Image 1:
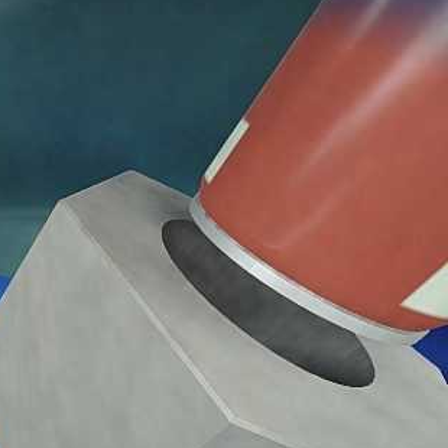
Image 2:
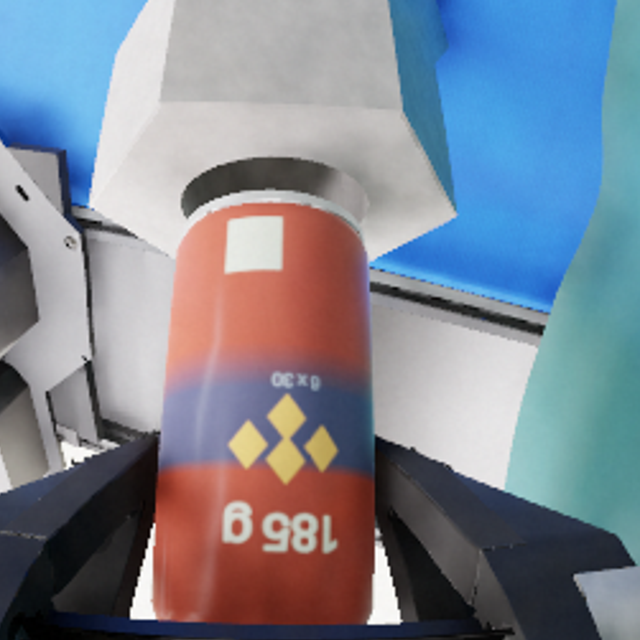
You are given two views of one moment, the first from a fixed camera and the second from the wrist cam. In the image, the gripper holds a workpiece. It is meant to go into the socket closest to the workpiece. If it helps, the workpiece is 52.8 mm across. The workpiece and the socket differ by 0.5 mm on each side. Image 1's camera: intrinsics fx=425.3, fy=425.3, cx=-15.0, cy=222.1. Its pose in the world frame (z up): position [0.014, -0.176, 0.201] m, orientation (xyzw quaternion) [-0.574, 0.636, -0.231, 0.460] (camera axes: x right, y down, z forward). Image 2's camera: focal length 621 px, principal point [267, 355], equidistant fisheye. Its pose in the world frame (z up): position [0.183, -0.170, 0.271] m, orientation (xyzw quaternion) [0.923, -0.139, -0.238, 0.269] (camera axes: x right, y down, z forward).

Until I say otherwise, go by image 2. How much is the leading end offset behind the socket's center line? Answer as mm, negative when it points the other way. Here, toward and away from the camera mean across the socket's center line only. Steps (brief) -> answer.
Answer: Image 2: leading end at [272, 241], socket at [274, 208]
Image 1: leading end at [292, 258], socket at [259, 288]
Let g be the gap along the axis, d the offset away from image 2's camera, and s the offset to the right in image 2
s ≈ -0.3 mm
In image 2 it looks 9.2 mm out along the axis: 0.87 g + 0.49 d = 9.2
In image 1 it looks 0.3 mm across the axis (down is positive): 0.98 d - 0.2 s = 0.3
Solving: g = 10.4 mm, d = 0.2 mm
=> 0.2

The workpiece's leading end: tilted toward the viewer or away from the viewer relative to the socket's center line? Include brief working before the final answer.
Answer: If it were straight, the workpiece would be seen about 64° from end-on
It's seen about 60° from end-on
Its back end leans 64 - 60 = 4° toward the viewer, so its leading end points away from the viewer
=> Away
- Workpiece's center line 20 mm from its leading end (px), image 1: [358, 185]
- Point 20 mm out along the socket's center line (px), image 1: [323, 225]
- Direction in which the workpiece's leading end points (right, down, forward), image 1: [-0.33, 0.81, 0.49]
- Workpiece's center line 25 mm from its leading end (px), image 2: [270, 322]
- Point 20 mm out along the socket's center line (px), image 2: [273, 271]
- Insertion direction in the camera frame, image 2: [0.02, -0.96, 0.27]
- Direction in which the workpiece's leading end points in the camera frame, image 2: [0.03, -0.94, 0.33]
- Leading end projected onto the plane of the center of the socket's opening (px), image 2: [273, 208]
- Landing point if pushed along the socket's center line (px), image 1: [260, 289]

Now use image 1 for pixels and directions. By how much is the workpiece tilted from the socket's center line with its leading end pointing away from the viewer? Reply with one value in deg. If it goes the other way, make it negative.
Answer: 1

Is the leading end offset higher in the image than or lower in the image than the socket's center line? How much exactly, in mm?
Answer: 0.3 mm lower
